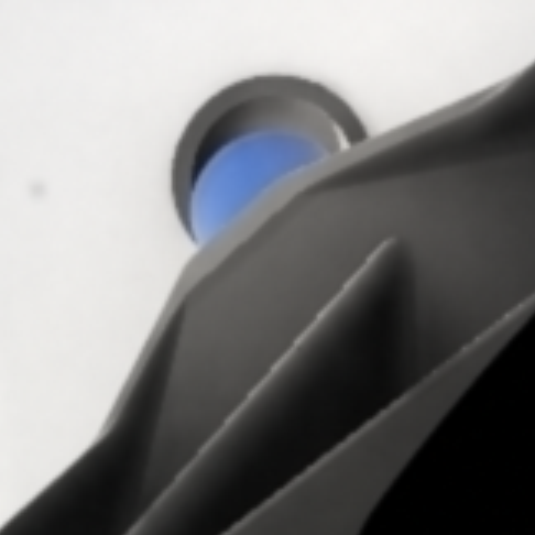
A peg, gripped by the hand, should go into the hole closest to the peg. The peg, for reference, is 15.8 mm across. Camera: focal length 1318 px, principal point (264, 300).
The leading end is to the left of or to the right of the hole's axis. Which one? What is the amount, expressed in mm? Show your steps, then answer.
Leading end at (269, 207), hole at (274, 178)
Gap along the axis ≈ 6.8 mm
Pushed straight in, it lands at (260, 195)
Its miss has a component of 13.6 px to the left
Scale that way ≈ 9.59 px/mm
Offset = 13.6 / 9.59 = 1.4 mm
So: left, 1.4 mm

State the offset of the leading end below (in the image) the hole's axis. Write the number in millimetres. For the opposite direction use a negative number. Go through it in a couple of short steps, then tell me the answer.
Leading end at (269, 207), hole at (274, 178)
Gap along the axis ≈ 6.8 mm
Pushed straight in, it lands at (260, 195)
Its miss has a component of 16.7 px toward the bottom of the picture
Scale that way ≈ 9.56 px/mm
Offset = 16.7 / 9.56 = 1.7 mm
So: 1.7

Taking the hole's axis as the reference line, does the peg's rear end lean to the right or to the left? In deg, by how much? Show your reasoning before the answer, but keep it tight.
Leading end at (269, 207)
10 mm back along its center line: (289, 238)
If it were straight, that would be at (284, 228)
The difference has a component of 4.7 px to the right
At about 10.82 px/mm, that's 4.7 / 10.82 = 0.4 mm
Its rear end leans asin(0.4 / 10) = 2° that way, so its leading end points to the left
So: right, 2 deg

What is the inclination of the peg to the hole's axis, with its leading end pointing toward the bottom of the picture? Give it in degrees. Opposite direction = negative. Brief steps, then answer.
Leading end at (269, 207)
10 mm back along its center line: (289, 238)
If it were straight, that would be at (284, 228)
The difference has a component of 10.6 px toward the bottom of the picture
At about 10.71 px/mm, that's 10.6 / 10.71 = 1.0 mm
Its rear end leans asin(1.0 / 10) = 6° that way, so its leading end points toward the top of the picture
So: -6

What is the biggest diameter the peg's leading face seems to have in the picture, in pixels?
161 px

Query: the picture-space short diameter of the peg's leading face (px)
151 px

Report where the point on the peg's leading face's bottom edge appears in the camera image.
(268, 283)

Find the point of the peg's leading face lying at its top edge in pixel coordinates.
(271, 128)

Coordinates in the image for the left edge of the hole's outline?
(191, 180)

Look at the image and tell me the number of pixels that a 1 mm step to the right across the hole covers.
9.6

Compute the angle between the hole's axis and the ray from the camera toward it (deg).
12 deg

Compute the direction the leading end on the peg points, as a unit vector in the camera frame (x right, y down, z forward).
[-0.17, -0.35, 0.92]
